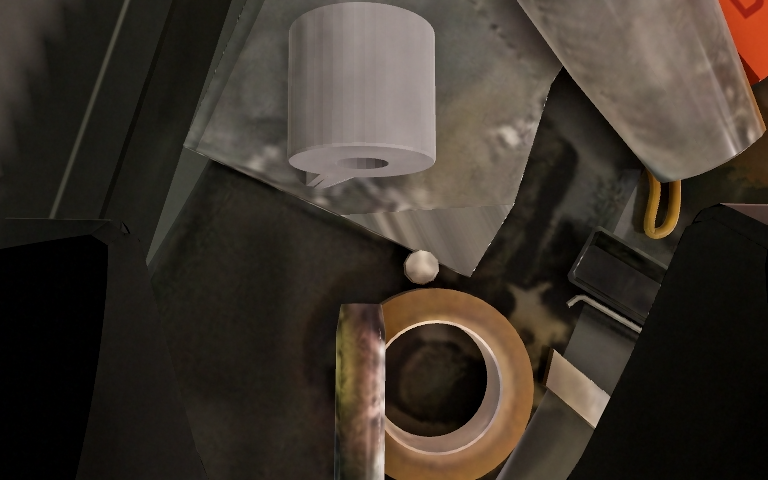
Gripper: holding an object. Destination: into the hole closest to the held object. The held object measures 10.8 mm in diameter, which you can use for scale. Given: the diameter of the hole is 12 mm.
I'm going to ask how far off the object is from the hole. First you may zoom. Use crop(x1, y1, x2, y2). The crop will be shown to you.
crop(140, 60, 560, 480)
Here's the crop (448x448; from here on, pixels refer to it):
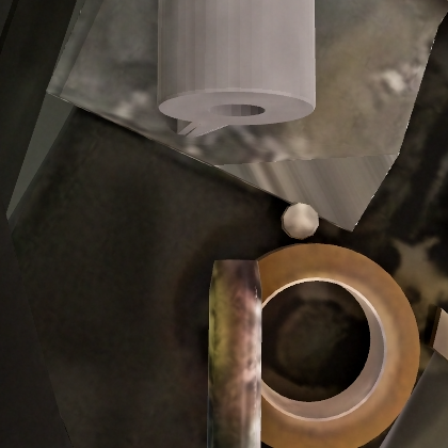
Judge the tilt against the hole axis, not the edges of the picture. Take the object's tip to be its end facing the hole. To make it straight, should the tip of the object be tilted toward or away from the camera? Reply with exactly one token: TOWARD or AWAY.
TOWARD
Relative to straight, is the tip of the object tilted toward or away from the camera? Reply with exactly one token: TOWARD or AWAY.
AWAY
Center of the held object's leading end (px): (236, 260)
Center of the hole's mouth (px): (236, 110)
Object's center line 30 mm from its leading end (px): (234, 412)
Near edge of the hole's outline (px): (236, 104)
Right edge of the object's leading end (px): (258, 261)
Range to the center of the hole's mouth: 12.2 cm
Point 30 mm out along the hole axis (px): (236, 255)
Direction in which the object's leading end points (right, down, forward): [0.01, -0.99, 0.17]
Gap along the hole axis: 31.1 mm
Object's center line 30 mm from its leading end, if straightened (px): (235, 408)
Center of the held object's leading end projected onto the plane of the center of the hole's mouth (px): (236, 113)
